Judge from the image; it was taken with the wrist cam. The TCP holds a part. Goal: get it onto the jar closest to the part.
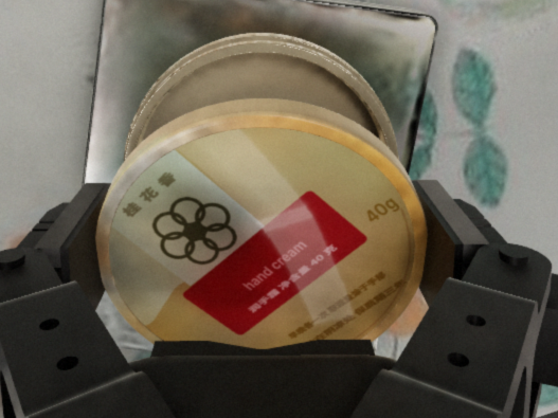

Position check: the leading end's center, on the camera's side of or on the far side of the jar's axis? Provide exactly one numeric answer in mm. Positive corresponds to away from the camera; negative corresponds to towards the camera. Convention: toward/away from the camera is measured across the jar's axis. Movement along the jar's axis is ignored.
+9
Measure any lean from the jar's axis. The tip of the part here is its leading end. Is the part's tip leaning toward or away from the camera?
It's leaning toward the camera.
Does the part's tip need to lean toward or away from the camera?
It needs to lean away from the camera.
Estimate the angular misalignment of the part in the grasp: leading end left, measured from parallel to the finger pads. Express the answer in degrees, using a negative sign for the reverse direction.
+0.2
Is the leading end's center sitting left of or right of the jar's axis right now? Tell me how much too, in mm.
1 mm left
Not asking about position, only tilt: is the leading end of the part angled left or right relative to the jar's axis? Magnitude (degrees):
0.6 deg right
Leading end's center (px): (261, 239)
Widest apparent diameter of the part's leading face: 318 px
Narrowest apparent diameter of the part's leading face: 254 px
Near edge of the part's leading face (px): (255, 97)
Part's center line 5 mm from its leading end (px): (261, 254)
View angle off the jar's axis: 20.2 deg
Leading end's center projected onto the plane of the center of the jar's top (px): (260, 214)
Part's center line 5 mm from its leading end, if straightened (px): (261, 249)
